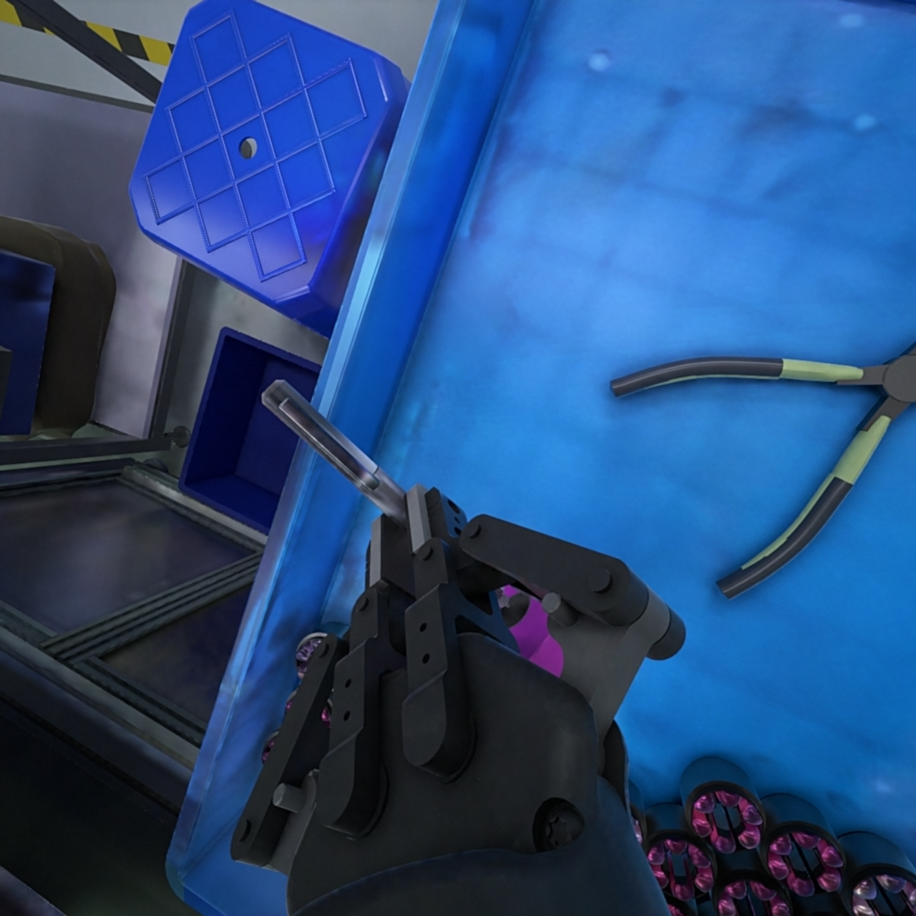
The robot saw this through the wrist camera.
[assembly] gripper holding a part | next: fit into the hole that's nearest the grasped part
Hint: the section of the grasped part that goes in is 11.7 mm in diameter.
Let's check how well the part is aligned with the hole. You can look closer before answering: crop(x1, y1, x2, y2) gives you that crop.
crop(470, 540, 570, 640)
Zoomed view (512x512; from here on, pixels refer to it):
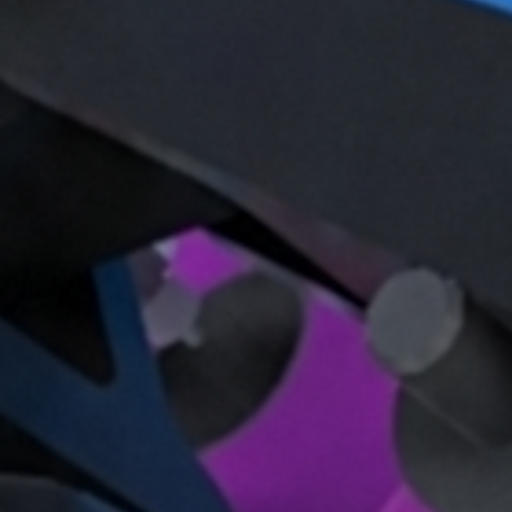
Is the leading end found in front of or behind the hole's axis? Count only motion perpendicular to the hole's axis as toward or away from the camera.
Behind
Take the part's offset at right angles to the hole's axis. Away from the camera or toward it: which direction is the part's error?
Away from the camera.
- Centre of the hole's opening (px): [221, 359]
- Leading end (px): [201, 341]
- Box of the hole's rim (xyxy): [142, 272, 302, 451]
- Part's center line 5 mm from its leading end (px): [161, 305]
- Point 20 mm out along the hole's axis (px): [60, 209]
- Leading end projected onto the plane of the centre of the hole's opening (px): [211, 350]
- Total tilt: 1°
